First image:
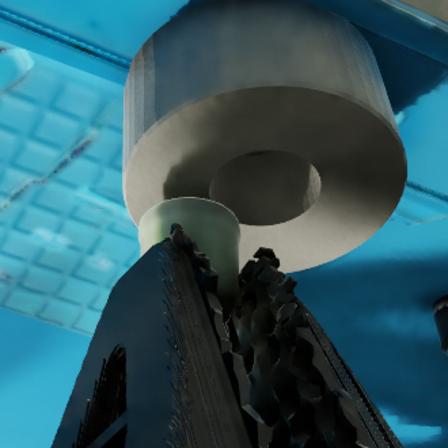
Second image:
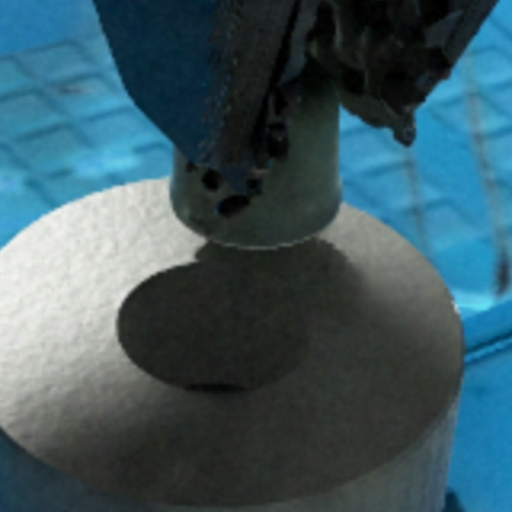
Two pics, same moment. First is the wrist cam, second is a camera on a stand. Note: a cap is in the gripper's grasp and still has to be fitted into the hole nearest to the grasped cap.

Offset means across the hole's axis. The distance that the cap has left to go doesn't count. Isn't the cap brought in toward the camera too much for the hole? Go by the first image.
No
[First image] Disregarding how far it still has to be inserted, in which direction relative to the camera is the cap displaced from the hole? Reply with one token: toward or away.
away
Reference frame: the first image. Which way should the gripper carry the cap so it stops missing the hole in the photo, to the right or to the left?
It should carry it to the right.
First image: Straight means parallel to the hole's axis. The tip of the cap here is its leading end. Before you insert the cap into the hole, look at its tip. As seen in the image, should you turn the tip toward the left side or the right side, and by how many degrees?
The left side, 3 degrees
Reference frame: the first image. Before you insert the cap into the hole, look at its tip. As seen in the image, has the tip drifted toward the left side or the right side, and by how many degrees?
The right side, 3 degrees
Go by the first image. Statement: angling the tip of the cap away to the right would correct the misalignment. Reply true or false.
false
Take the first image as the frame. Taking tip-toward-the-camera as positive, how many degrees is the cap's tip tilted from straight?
3 degrees
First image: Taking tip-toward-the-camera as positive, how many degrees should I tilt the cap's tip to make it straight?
-3 degrees
